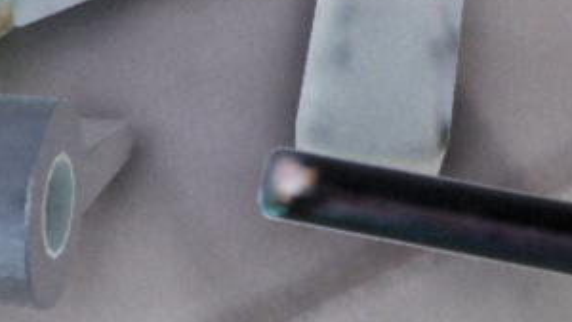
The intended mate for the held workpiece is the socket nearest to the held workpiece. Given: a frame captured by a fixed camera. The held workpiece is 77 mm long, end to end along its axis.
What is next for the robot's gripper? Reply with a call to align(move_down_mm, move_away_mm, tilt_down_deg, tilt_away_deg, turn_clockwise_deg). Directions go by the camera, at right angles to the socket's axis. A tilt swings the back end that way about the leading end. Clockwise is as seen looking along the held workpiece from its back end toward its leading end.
align(6.4, 6.5, -6, -10, 0)
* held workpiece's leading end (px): (264, 180)
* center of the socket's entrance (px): (59, 205)
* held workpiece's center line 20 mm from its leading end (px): (411, 208)
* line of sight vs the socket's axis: 76°
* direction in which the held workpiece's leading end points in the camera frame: [-0.98, -0.19, 0.09]
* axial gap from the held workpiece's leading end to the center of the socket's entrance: 30.3 mm
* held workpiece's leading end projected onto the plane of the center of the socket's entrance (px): (52, 161)
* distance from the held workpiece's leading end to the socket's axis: 9.1 mm
